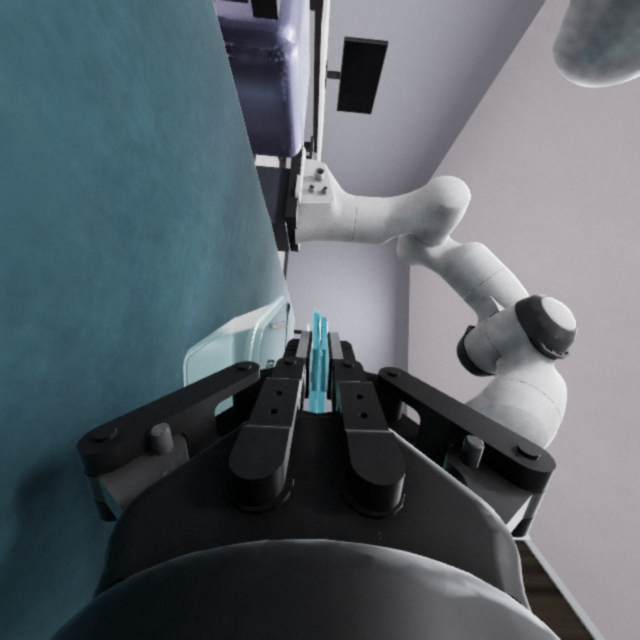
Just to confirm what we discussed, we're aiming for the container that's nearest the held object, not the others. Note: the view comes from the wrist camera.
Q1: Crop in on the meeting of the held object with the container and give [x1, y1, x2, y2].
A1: [160, 240, 530, 610]
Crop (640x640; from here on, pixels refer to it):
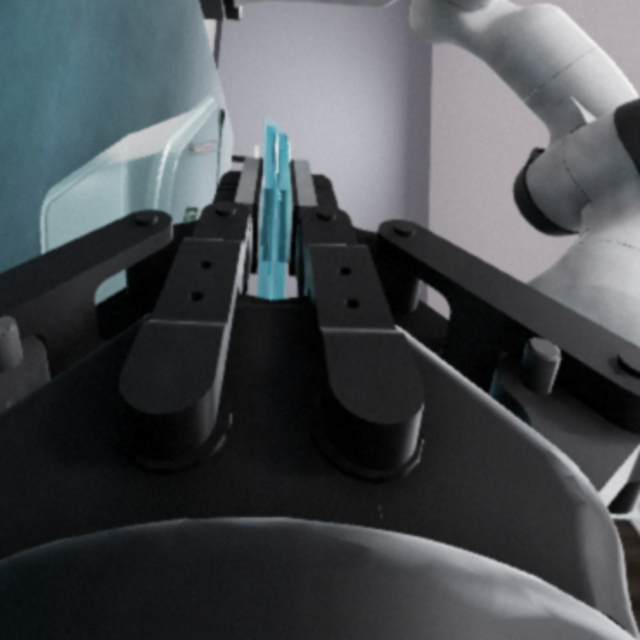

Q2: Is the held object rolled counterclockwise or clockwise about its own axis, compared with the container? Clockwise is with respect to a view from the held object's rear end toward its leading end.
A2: clockwise

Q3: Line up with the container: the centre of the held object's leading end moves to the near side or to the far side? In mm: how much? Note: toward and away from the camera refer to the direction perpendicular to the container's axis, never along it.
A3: Can't tell exactly from this view: probably between 16.0 mm to the near side and 10.0 mm to the far side. I'd look again from closer, or from another side.

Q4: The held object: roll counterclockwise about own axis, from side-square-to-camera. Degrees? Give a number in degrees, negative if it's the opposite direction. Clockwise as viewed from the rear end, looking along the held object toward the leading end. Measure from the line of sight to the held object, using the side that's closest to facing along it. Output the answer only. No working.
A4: 17.1

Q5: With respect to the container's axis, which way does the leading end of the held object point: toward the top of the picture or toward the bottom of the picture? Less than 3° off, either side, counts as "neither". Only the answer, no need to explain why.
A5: neither

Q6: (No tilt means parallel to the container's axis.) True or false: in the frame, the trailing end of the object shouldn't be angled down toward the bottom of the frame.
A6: False

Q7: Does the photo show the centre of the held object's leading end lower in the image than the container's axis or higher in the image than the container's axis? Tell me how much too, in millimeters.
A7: higher, 0.7 mm

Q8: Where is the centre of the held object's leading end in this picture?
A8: [259, 239]

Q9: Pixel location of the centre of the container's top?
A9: [198, 236]

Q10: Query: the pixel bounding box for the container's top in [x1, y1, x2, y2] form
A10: [158, 97, 222, 473]

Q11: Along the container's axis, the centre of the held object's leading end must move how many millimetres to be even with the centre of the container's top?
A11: 28.0 mm

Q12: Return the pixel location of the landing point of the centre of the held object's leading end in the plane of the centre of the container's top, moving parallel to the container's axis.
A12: [200, 235]
